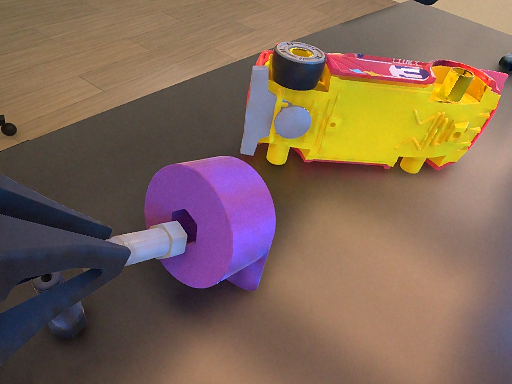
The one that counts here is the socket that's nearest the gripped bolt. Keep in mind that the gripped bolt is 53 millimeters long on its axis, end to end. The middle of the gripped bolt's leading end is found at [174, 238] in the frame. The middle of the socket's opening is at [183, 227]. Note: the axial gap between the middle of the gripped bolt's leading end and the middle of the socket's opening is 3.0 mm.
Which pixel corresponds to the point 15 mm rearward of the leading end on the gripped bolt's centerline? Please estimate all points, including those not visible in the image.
[153, 243]
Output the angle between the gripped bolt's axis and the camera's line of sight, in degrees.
47
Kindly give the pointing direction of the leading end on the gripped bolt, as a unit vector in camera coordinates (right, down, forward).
[0.54, -0.07, 0.84]
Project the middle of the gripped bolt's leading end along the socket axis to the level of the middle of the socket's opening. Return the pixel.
[178, 236]
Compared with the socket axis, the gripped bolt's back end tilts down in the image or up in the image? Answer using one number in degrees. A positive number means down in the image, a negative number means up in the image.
-5
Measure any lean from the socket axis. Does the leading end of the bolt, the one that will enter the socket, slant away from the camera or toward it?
away
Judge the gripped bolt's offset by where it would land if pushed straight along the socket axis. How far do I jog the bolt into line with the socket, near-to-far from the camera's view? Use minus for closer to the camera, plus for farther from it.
-7.2 mm
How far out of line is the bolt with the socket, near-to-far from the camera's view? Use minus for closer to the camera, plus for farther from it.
+7.2 mm
